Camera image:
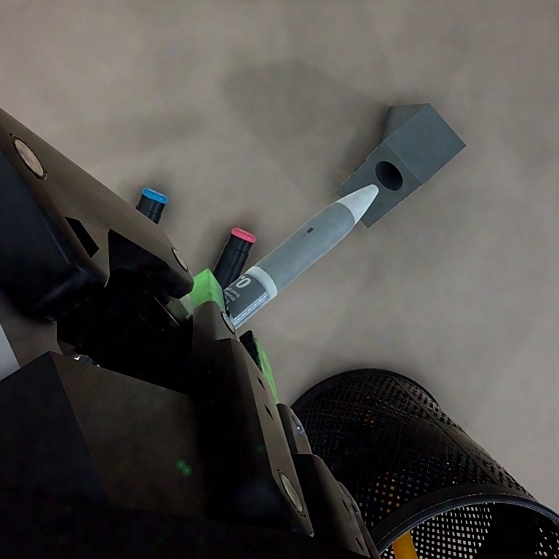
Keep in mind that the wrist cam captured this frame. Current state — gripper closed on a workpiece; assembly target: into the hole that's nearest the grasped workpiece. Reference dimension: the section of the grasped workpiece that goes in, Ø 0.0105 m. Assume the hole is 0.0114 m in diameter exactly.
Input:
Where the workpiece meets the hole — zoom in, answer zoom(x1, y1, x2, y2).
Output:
zoom(300, 120, 460, 280)
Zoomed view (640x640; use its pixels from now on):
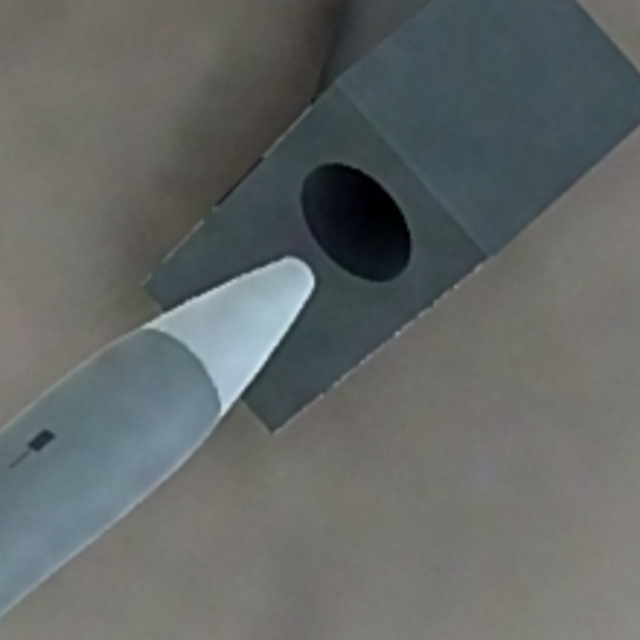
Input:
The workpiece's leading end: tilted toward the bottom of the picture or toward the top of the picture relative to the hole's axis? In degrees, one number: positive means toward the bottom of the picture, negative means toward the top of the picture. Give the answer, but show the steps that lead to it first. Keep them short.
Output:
Leading end at (299, 274)
20 mm back along its center line: (135, 411)
If it were straight, that would be at (136, 413)
The difference has a component of 2.3 px toward the top of the picture
At about 13.03 px/mm, that's 2.3 / 13.03 = 0.2 mm
Its rear end leans asin(0.2 / 20) = 1° that way, so its leading end points toward the bottom of the picture
So: 1
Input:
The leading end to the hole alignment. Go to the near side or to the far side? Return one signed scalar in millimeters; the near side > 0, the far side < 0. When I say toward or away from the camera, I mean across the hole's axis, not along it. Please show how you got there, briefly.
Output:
Leading end at (299, 274), hole at (355, 223)
Gap along the axis ≈ 9.9 mm
Pushed straight in, it lands at (374, 209)
Its miss has a component of 23.6 px to the near side
Scale that way ≈ 7.79 px/mm
Offset = 23.6 / 7.79 = 3.0 mm
So: -3.0
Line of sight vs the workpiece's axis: 54°
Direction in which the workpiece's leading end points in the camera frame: [0.69, -0.59, 0.42]
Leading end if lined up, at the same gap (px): (280, 287)
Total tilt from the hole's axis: 1°
